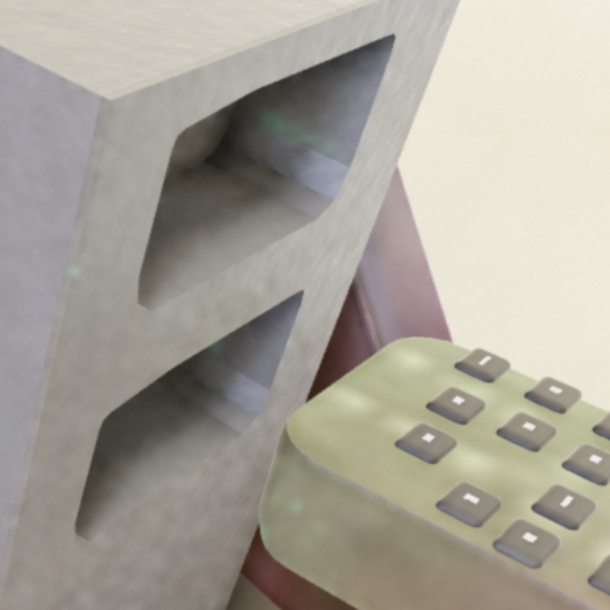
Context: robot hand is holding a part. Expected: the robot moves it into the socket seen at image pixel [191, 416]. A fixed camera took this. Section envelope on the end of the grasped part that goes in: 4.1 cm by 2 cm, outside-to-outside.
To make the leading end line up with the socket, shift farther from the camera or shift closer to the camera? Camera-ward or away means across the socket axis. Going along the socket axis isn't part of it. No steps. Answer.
Closer

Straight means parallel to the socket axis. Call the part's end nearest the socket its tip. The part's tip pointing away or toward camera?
away

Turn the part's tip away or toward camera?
toward

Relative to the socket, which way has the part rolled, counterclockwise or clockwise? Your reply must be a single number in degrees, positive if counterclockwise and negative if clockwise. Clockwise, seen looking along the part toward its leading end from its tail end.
-1

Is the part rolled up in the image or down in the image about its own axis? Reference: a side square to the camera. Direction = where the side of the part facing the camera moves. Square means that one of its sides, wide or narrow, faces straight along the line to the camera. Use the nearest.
Down

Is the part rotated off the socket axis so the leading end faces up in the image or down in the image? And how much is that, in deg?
4° down

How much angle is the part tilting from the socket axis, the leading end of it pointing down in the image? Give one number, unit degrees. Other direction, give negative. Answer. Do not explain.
4
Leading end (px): (325, 426)
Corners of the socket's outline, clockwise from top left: (104, 409), (307, 286), (258, 422), (66, 557)
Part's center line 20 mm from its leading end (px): (463, 496)
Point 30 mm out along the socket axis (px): (389, 540)

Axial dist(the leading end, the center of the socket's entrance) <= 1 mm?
No
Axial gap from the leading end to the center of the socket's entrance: 12.5 mm
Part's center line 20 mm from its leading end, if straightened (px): (458, 506)
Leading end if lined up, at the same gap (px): (269, 465)
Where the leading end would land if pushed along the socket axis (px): (249, 381)
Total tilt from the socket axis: 4°
